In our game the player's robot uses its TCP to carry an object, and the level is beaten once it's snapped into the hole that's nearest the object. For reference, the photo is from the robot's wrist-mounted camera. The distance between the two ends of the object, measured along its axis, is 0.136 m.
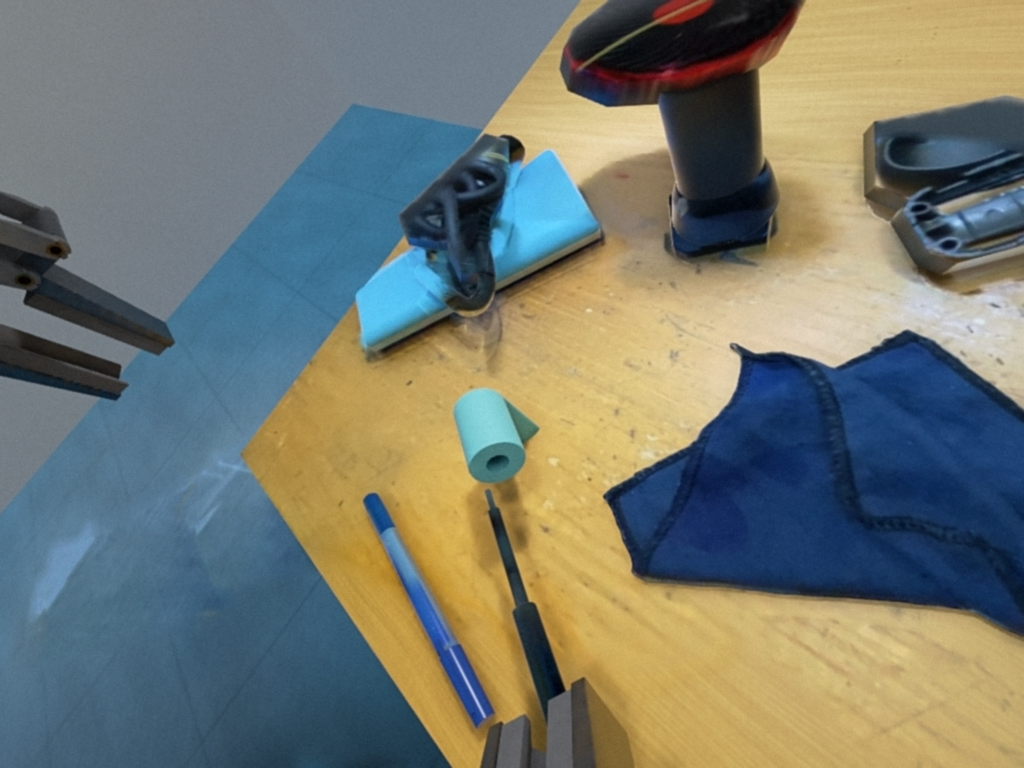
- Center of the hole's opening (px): (497, 463)
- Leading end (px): (487, 490)
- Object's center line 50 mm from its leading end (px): (529, 618)
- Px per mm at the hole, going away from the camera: 1.7
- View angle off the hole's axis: 50 degrees
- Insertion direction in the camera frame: [-0.27, -0.60, 0.75]
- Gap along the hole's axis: 4.0 mm
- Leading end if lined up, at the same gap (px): (500, 471)
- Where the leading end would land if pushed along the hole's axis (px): (485, 483)
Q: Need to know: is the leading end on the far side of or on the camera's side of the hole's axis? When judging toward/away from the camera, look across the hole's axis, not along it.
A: Far side
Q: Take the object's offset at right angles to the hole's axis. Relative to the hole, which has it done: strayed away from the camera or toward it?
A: away
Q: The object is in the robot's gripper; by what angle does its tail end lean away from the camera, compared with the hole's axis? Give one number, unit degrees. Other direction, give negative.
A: 5
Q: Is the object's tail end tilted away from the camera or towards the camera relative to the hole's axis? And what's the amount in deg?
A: Away, 5 degrees
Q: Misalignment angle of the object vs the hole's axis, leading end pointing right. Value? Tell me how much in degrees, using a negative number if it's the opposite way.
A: -1
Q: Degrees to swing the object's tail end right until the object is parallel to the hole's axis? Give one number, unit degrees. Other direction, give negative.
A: -1
